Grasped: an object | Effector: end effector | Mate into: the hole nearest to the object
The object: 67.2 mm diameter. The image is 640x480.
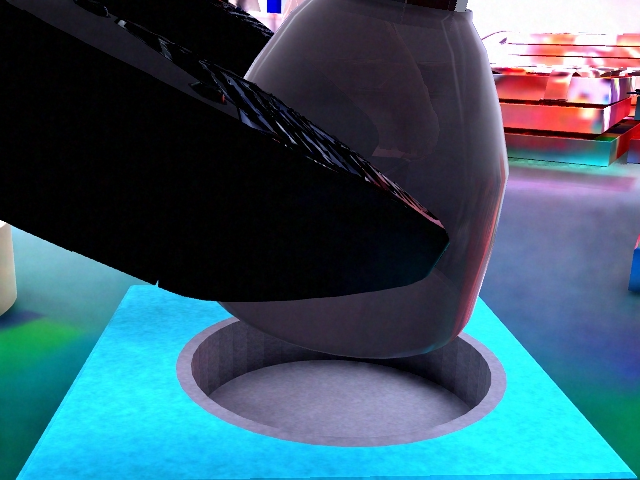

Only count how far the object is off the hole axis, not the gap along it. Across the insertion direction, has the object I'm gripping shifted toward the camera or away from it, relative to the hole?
It has shifted away from the camera.
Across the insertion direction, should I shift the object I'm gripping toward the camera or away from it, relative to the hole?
I should shift it toward the camera.
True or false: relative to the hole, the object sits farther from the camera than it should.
True
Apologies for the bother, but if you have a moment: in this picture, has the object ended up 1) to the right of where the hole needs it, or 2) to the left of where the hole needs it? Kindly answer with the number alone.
2
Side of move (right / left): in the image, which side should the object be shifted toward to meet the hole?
Right
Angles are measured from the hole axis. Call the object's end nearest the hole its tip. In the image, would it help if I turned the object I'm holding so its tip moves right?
Yes
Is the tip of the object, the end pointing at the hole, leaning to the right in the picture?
No
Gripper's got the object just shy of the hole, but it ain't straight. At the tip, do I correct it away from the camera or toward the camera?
Toward
